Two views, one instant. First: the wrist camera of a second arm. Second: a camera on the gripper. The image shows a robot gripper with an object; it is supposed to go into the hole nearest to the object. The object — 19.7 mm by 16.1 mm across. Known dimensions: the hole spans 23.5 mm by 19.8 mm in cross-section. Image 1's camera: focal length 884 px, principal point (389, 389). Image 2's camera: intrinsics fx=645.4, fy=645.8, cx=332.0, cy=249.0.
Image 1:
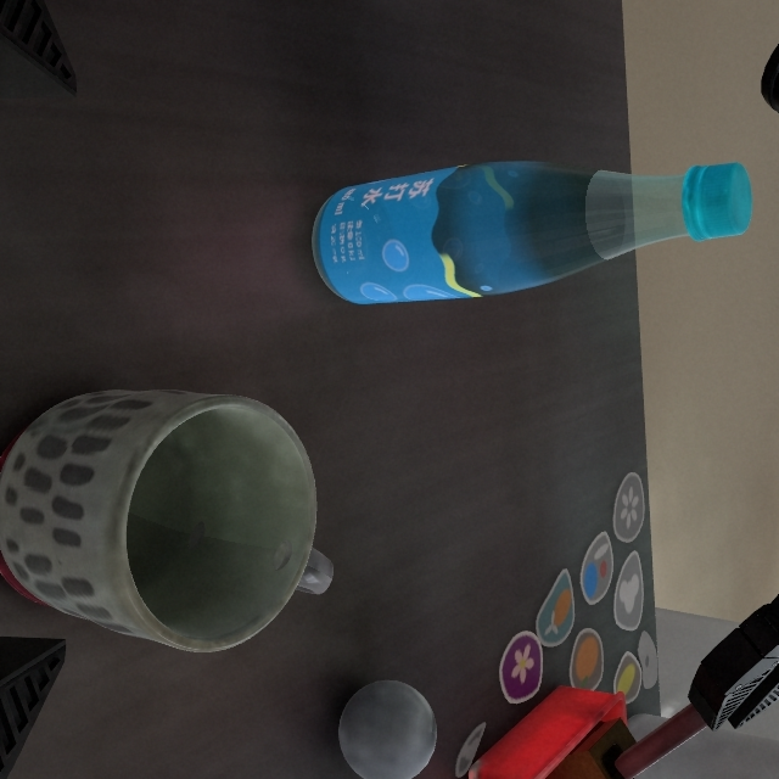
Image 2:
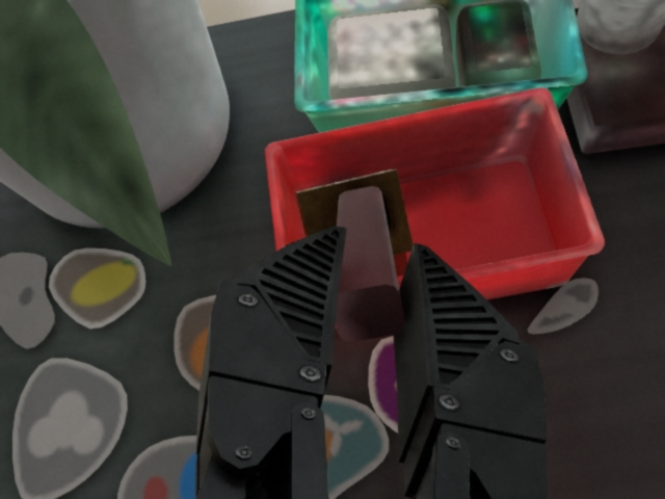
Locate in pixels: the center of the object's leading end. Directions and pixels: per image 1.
(626, 766)
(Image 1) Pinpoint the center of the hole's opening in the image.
(615, 761)
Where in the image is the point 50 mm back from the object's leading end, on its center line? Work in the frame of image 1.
(670, 734)
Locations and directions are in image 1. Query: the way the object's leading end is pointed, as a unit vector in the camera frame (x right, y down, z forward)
[-0.49, 0.68, 0.54]
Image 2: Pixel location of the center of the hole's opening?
(368, 217)
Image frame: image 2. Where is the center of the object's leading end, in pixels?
(361, 205)
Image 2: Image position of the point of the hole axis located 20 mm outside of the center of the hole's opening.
(376, 219)
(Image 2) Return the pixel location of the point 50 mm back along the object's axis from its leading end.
(364, 242)
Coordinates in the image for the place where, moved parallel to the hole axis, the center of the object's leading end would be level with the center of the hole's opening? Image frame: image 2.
(360, 205)
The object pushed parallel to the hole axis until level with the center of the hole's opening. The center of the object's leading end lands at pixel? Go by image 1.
(622, 767)
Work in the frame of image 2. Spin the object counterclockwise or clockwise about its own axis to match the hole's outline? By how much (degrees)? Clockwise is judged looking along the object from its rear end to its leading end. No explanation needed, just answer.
Counterclockwise, 1°
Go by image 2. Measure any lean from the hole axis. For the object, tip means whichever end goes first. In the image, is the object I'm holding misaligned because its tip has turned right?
Yes
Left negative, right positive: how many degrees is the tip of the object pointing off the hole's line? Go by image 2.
7°
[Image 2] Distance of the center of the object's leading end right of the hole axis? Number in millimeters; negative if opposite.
-4
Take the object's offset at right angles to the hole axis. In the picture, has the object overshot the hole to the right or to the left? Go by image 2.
It has overshot to the left.
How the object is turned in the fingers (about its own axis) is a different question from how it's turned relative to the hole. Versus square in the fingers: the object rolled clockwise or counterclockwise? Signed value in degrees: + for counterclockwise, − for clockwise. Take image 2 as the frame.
24
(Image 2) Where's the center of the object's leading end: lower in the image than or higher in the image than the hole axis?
Higher
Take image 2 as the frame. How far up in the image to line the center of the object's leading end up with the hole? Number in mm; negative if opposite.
-5
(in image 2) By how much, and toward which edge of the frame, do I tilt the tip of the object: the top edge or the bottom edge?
14° toward the bottom edge
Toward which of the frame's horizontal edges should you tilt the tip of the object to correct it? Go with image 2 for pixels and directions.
Toward the bottom edge
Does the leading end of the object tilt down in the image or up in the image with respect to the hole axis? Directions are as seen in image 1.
Down
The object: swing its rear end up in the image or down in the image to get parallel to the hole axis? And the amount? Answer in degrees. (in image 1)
Down, 15°
